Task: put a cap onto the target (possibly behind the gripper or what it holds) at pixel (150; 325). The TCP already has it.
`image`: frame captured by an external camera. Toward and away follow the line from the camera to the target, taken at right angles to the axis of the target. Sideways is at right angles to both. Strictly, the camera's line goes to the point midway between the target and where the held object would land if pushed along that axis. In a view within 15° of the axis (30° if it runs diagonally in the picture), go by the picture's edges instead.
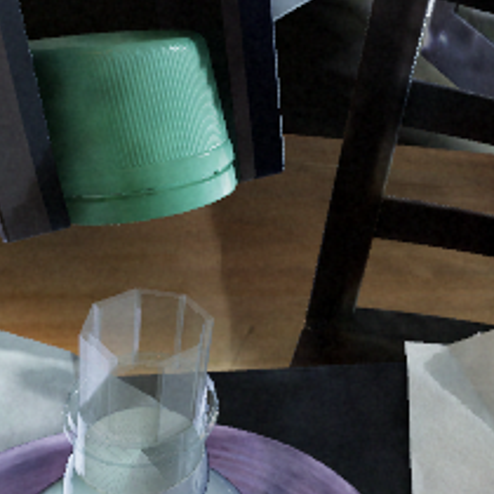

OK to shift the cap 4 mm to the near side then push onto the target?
Not yet. That move goes the wrong way. Swing the cap's top 16 degrees right and 19 degrees to the near side, pivoting on its bottom. Move the cap 4 mm to the far side. Then slide it straight on.
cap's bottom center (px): [147, 197]
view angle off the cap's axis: 76 degrees
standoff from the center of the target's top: 29 mm
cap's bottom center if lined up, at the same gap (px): [160, 185]
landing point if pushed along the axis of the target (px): [138, 339]
